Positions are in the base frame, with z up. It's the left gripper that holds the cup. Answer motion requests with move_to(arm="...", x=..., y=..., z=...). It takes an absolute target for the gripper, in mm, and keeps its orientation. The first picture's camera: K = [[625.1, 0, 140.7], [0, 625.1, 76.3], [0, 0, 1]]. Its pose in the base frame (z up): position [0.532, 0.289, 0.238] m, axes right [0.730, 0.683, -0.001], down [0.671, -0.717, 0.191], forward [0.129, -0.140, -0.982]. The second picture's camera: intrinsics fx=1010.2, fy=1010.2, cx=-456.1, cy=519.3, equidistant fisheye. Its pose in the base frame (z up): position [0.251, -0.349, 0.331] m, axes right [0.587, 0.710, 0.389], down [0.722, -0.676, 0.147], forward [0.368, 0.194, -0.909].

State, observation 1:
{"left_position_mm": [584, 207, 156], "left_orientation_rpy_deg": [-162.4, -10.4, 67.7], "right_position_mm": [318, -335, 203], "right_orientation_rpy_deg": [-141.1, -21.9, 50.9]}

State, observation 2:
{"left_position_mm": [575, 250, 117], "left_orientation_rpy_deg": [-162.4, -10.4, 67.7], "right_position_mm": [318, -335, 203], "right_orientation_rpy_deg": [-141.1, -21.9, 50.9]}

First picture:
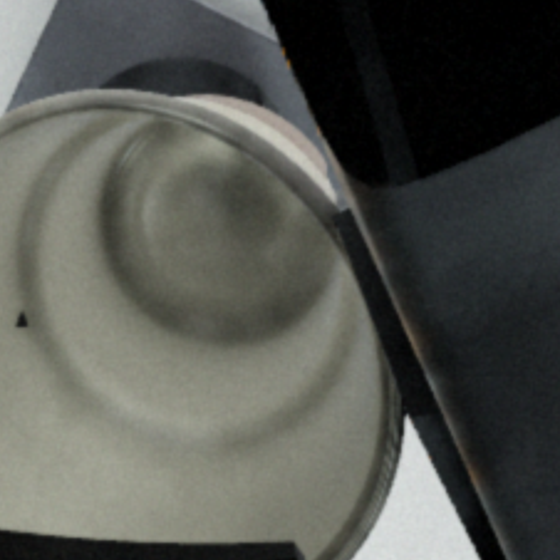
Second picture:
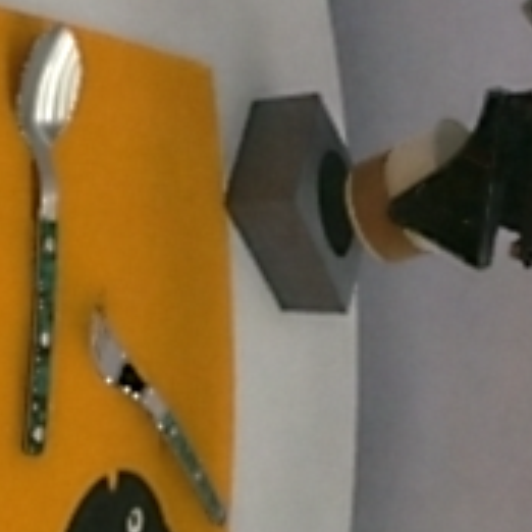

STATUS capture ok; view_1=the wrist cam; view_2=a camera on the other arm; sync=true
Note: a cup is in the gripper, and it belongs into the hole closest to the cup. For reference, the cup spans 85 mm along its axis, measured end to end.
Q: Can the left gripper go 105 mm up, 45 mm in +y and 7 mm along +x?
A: move_to(arm="left", x=582, y=295, z=222)
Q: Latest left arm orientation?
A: [-162.4, -10.4, 67.7]
